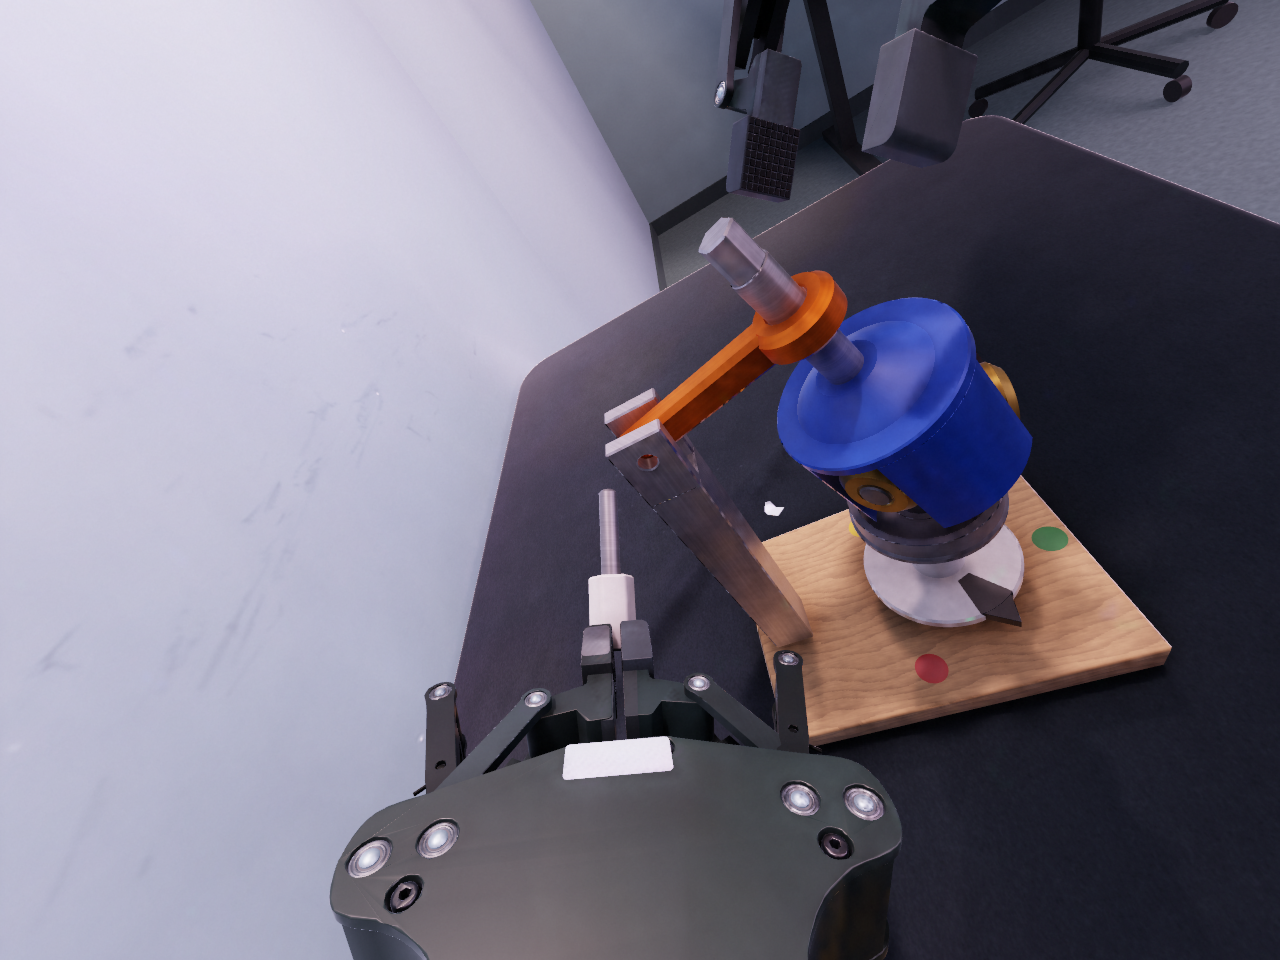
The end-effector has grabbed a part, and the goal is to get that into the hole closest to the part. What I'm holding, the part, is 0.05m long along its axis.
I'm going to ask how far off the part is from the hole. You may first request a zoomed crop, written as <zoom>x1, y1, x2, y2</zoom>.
<zoom>490, 420, 660, 590</zoom>
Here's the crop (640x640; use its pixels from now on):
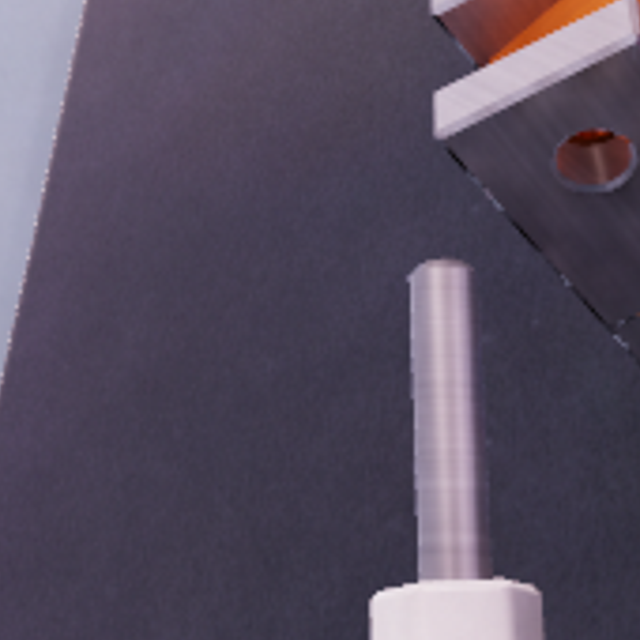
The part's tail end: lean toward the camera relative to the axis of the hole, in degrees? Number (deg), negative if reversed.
-27
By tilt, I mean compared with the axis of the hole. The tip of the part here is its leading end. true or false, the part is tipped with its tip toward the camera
true
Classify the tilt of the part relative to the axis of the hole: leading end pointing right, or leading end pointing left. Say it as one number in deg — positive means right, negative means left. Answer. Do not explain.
1
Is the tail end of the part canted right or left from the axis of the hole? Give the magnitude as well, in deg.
Left, 1°
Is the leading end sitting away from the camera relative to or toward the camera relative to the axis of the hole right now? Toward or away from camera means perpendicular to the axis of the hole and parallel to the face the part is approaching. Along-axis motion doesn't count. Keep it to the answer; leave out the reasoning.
Away
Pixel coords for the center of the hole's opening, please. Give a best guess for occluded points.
(594, 160)
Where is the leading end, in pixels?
(443, 265)
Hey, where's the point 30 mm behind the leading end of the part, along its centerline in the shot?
(456, 613)
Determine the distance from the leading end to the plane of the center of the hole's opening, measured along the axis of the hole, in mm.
3.0 mm
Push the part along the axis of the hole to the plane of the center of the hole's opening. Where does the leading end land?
(443, 241)
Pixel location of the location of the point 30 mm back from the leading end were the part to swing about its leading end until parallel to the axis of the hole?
(450, 551)
